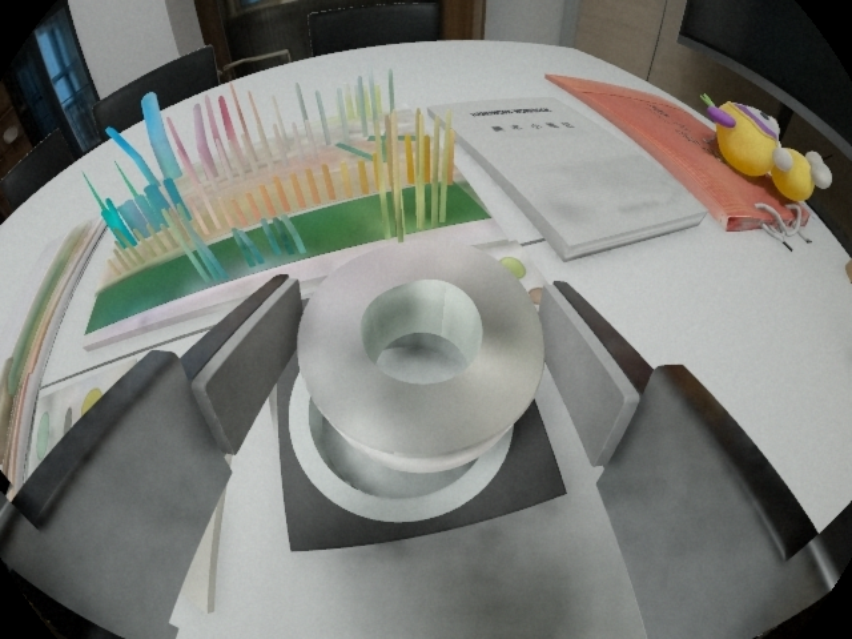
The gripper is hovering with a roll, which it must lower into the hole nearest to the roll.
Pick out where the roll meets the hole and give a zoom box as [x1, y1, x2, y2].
[220, 230, 590, 600]
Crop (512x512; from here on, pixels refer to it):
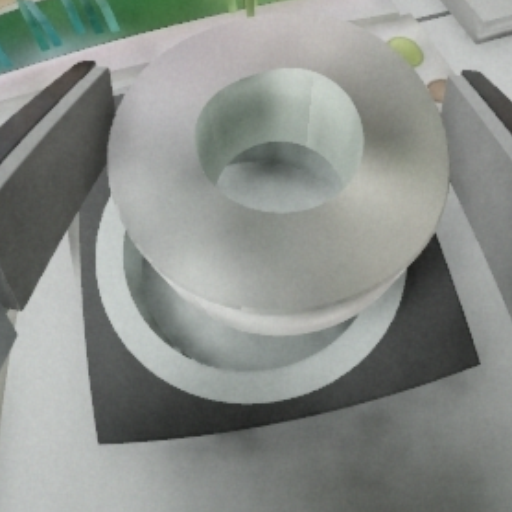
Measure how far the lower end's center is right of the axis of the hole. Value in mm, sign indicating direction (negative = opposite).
9.5
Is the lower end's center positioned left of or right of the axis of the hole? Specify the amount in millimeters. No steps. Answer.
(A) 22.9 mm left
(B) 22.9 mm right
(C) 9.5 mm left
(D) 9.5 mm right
D
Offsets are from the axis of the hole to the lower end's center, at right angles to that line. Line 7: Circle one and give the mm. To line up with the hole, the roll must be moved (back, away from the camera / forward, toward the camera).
Forward, toward the camera, 5.5 mm
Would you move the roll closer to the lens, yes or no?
Yes
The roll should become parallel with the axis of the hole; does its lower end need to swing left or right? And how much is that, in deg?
Right, 1 degree
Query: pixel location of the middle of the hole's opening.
(247, 241)
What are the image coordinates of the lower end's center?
(280, 198)
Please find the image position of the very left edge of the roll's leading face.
(144, 215)
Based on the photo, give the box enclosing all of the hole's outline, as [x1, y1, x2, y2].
[123, 131, 377, 371]
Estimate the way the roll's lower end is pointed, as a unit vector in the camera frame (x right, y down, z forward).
[-0.01, 0.55, 0.84]
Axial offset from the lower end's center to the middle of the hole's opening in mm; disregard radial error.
11.8 mm
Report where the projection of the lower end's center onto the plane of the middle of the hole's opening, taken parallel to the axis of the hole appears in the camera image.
(281, 216)
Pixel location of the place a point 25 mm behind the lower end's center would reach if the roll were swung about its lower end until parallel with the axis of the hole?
(276, 143)
